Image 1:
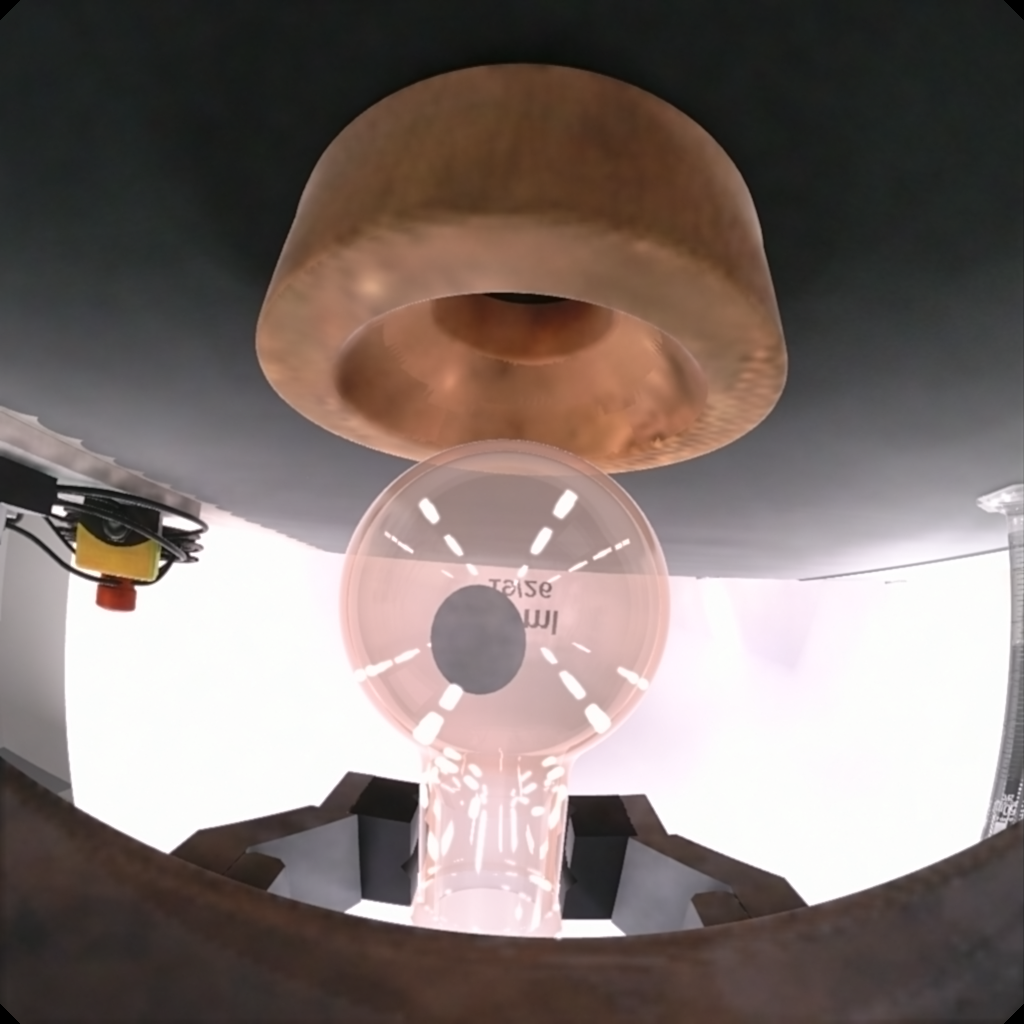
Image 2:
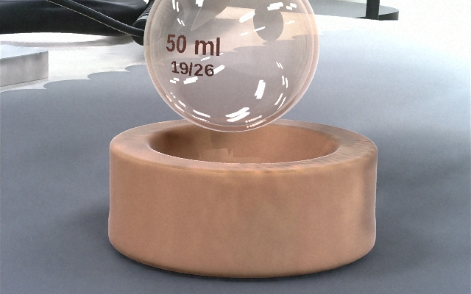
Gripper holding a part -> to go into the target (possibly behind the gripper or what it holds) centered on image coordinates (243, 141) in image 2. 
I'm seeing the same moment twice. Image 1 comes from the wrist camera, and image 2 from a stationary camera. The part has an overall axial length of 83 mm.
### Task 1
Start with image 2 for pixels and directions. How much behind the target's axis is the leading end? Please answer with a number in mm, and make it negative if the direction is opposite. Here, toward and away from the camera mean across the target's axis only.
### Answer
-5.1
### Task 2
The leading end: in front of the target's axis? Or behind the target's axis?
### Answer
In front
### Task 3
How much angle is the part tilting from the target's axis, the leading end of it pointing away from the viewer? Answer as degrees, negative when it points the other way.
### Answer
2
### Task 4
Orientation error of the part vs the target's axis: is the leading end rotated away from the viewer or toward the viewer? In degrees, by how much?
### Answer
Away, 2°
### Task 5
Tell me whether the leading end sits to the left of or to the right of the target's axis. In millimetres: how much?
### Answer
Left, 3.6 mm
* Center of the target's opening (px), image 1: (518, 406)
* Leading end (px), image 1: (513, 447)
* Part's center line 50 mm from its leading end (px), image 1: (495, 758)
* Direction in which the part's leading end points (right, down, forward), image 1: [0.05, -0.99, 0.16]
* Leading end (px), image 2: (231, 129)
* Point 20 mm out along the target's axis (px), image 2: (244, 74)
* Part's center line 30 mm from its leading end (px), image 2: (231, 28)
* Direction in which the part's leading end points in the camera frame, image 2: [0.00, 0.97, 0.24]
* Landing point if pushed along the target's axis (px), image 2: (231, 144)
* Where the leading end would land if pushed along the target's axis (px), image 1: (515, 421)
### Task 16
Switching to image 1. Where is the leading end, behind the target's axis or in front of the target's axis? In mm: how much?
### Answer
Behind, 6.2 mm
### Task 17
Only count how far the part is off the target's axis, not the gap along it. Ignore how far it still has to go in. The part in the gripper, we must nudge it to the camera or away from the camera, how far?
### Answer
To the camera, 6.2 mm.
